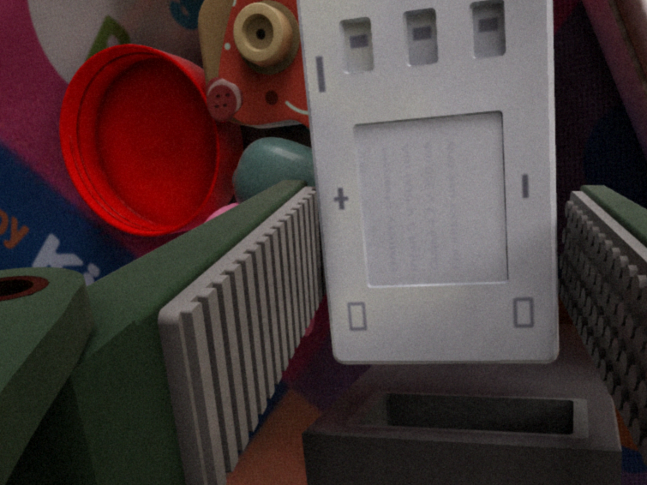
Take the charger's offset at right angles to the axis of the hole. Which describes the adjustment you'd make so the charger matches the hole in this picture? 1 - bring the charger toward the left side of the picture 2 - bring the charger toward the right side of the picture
2

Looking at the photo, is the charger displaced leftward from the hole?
Yes

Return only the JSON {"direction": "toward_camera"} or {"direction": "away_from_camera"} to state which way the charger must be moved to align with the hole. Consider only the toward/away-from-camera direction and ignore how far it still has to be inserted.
{"direction": "away_from_camera"}

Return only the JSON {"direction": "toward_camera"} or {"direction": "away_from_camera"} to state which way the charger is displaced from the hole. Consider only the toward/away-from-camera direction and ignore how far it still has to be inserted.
{"direction": "toward_camera"}
